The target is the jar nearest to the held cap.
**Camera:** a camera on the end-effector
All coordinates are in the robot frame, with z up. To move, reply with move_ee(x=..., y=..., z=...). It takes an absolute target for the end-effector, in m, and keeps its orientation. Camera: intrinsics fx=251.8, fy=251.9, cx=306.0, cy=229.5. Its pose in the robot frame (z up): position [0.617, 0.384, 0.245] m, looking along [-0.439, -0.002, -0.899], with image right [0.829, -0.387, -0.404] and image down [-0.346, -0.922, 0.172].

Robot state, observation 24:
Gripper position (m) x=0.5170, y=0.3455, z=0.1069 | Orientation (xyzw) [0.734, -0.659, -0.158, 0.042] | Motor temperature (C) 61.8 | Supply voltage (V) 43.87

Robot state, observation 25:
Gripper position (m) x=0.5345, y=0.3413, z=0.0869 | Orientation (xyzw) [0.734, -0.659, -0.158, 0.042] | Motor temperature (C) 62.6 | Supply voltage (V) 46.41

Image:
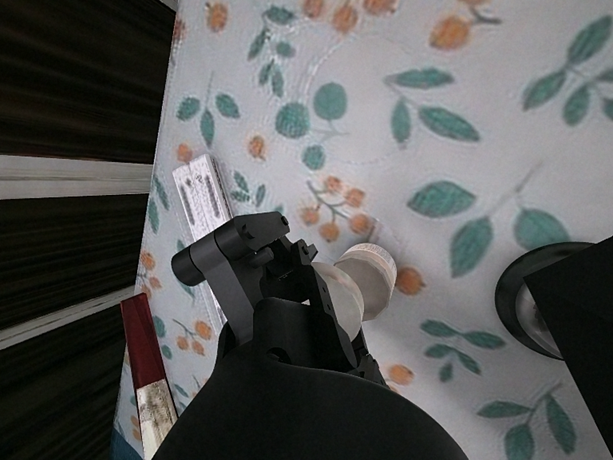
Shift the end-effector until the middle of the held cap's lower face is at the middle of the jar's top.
move_ee(x=0.5474, y=0.3321, z=0.0554)

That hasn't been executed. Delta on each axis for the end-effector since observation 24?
x=0.0175, y=-0.0042, z=-0.0200

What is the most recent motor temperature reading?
62.6 C
